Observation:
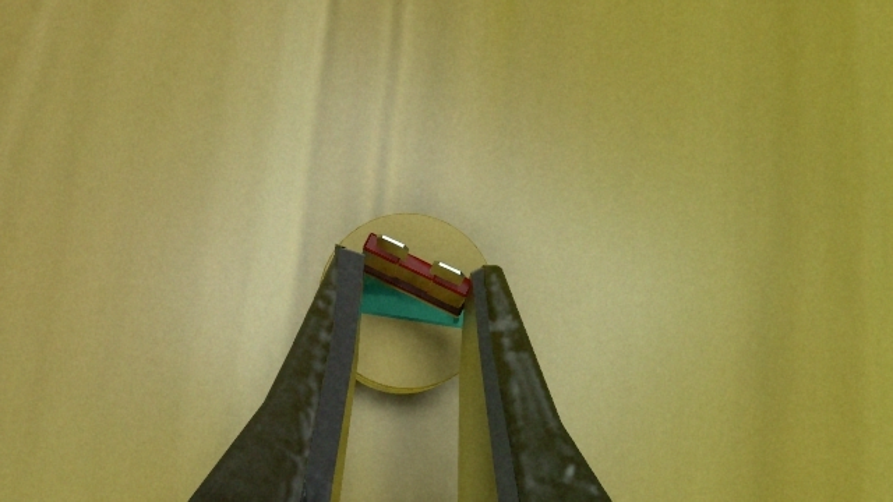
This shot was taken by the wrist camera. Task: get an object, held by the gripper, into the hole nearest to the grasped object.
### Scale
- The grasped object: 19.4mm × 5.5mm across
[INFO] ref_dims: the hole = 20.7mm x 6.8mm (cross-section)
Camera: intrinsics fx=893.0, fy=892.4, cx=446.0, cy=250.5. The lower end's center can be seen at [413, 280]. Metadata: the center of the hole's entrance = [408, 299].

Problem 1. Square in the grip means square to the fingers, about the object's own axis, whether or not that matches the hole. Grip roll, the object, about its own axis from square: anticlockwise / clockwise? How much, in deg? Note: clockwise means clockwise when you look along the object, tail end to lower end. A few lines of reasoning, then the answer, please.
Across its lower end, its midline runs from [361, 255] to [464, 304]
Square in the fingers, that would run from [356, 275] to [469, 284]
So it's rolled about 21° clockwise
Final answer: clockwise, 21 degrees
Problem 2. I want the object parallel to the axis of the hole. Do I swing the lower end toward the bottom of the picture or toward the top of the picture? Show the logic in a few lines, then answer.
Lower end at [413, 280]
10 mm back along its center line: [417, 267]
If it were straight, that would be at [417, 269]
The difference has a component of 1.9 px toward the top of the picture
At about 6.21 px/mm, that's 1.9 / 6.21 = 0.3 mm
Its tail end leans asin(0.3 / 10) = 2° that way, so its lower end points toward the bottom of the picture
Final answer: up
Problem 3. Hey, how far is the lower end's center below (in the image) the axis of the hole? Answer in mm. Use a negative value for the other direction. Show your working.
Lower end at [413, 280], hole at [408, 299]
Gap along the axis ≈ 22.5 mm
Pushed straight in, it lands at [405, 299]
Its miss has a component of 0.1 px toward the top of the picture
Scale that way ≈ 5.11 px/mm
Offset = 0.1 / 5.11 = 0.0 mm
Final answer: 0.0
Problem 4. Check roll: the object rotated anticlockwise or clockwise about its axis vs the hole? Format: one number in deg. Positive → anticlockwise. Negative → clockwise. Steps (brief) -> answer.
Across its lower end, its midline runs from [361, 255] to [464, 304]
Matched to the hole, that would run from [356, 271] to [469, 288]
So it's rolled about 17° clockwise
Final answer: -17
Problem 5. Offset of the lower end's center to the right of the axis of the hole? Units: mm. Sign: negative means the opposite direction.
-0.5
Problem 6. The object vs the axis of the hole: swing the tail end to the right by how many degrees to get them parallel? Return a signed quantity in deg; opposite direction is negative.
0
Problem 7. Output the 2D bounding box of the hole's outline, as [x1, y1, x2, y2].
[352, 273, 463, 324]
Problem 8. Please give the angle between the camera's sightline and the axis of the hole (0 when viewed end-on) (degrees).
9 degrees
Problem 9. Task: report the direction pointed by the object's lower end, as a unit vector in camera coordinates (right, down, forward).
[-0.10, 0.23, 0.97]
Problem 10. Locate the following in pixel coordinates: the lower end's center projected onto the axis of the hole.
[416, 280]
